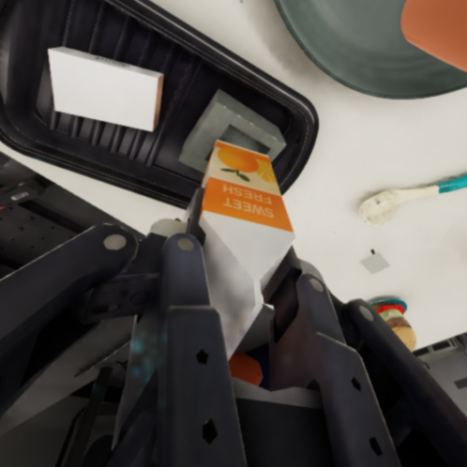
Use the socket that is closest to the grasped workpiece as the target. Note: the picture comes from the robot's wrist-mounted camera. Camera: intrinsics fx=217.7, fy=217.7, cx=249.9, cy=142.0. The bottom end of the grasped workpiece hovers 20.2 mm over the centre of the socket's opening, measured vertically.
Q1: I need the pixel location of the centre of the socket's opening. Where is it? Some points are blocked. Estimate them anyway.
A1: (237, 154)
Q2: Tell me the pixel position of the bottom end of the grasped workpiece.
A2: (234, 169)
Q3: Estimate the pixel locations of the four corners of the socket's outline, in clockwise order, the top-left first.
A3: (229, 123), (271, 148), (244, 180), (204, 159)
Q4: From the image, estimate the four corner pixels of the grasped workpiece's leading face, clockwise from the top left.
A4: (216, 139), (268, 155), (250, 195), (202, 182)
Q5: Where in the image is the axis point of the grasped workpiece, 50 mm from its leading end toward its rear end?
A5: (234, 216)
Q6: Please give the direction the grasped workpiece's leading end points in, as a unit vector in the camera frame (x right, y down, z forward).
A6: [-0.07, -0.40, 0.92]
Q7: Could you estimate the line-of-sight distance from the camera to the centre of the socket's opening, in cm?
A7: 17.9 cm
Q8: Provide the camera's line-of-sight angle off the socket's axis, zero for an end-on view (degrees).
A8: 32°
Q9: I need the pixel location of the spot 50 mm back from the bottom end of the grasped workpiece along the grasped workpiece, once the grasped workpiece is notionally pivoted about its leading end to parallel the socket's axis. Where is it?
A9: (236, 223)
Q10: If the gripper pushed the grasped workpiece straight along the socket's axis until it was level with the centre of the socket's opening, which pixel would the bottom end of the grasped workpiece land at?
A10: (234, 154)
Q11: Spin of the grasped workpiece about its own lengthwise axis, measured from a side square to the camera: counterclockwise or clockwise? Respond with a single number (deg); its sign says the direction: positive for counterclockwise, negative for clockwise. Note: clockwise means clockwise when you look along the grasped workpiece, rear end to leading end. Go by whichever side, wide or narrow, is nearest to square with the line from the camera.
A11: -19
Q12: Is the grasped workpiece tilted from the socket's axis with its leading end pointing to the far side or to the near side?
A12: far side
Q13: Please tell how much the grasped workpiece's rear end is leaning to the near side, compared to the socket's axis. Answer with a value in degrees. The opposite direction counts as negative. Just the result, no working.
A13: 5
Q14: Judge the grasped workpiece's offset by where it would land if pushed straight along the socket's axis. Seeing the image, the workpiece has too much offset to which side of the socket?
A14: The left
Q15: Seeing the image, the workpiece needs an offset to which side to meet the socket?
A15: The right
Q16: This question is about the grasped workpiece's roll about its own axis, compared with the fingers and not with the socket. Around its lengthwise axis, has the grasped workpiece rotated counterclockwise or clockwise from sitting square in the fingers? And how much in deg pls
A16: counterclockwise, 7°
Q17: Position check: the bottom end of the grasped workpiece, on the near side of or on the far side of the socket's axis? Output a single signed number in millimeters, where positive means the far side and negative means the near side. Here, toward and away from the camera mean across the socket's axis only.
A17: 0
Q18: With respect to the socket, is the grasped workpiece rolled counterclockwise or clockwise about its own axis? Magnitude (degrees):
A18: counterclockwise, 14°
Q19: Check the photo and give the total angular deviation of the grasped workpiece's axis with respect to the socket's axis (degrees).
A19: 5°
